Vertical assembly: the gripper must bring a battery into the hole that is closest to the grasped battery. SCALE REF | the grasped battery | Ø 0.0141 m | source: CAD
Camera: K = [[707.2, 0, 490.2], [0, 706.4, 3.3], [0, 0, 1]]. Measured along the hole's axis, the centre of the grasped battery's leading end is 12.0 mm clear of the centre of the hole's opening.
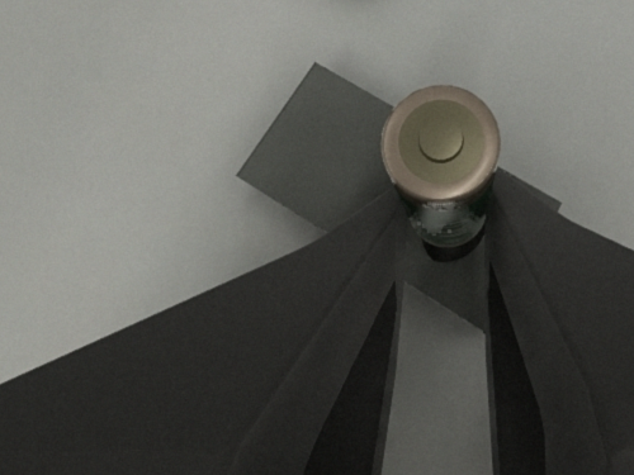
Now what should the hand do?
Tilt the battery's upper end 4° to the left, pivoting on its lower end. Shift the battery 1.8 mm to the left. Then slide it straight in.
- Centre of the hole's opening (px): (444,215)
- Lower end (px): (447,206)
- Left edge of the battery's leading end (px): (408,206)
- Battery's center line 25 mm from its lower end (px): (445,180)
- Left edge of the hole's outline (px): (401,216)
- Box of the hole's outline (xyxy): [401, 171, 488, 262]
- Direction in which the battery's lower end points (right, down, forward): [-0.04, 0.42, 0.91]
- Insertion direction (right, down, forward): [0.04, 0.40, 0.92]
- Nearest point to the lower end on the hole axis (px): (438,207)
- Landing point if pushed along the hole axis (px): (453,214)
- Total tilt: 5°
